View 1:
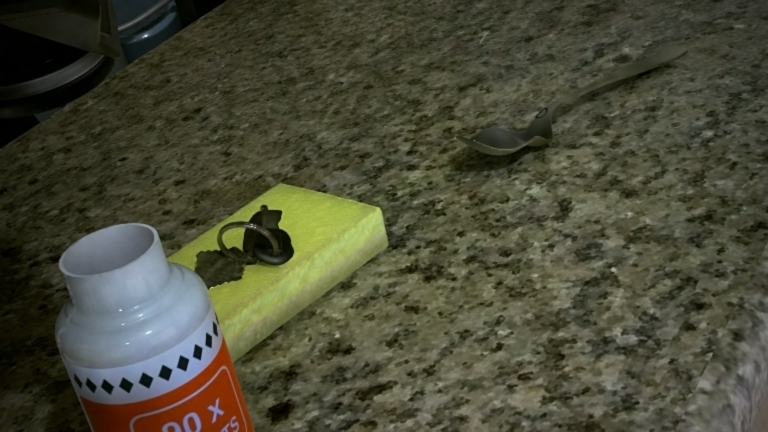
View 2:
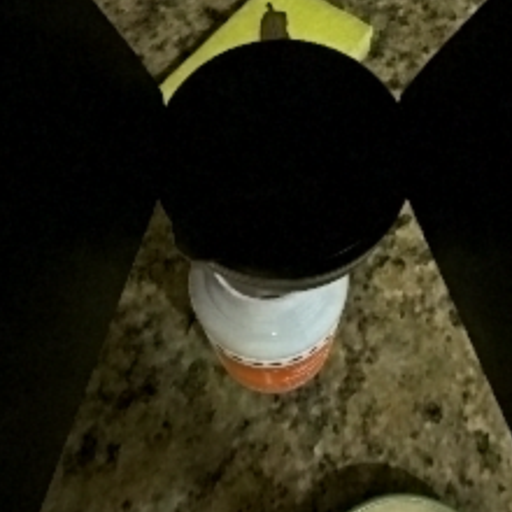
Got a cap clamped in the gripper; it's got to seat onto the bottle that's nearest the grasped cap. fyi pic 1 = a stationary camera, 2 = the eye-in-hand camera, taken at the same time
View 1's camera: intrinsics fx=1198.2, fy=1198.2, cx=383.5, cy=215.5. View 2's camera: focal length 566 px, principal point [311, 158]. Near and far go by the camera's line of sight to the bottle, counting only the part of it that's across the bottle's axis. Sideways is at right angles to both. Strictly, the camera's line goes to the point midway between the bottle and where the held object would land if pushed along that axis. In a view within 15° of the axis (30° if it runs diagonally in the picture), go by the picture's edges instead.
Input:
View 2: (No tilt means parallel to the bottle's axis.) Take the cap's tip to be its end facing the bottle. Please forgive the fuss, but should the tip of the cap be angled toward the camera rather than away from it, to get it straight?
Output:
Yes
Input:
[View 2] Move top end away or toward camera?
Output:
away
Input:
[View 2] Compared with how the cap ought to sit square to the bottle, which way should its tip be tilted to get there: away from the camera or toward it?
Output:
Toward it
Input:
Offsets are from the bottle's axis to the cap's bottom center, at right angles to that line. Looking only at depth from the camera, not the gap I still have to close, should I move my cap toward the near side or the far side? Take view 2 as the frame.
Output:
Toward the far side.
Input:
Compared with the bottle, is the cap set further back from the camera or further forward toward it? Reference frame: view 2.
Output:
Further forward
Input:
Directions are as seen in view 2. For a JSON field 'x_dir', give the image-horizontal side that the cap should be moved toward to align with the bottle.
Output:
left
